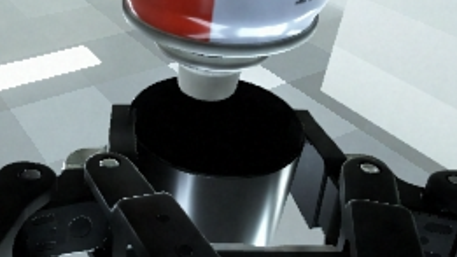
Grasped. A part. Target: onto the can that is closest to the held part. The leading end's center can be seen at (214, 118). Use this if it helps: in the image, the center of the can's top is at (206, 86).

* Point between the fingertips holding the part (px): (203, 128)
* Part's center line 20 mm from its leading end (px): (206, 168)
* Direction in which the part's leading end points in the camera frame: [0.02, -0.81, -0.59]
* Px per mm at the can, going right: 3.5
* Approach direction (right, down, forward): [0.02, -0.81, -0.59]

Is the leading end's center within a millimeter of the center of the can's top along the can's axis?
No
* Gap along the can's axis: 10.8 mm
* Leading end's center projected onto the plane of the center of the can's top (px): (219, 88)

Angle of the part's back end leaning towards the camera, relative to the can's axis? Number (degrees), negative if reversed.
0

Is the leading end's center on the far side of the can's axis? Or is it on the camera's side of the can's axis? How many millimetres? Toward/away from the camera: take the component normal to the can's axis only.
0.3 mm to the camera's side

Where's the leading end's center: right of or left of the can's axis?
Right

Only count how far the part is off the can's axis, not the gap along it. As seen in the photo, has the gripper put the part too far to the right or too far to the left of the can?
It has put it too far to the right.
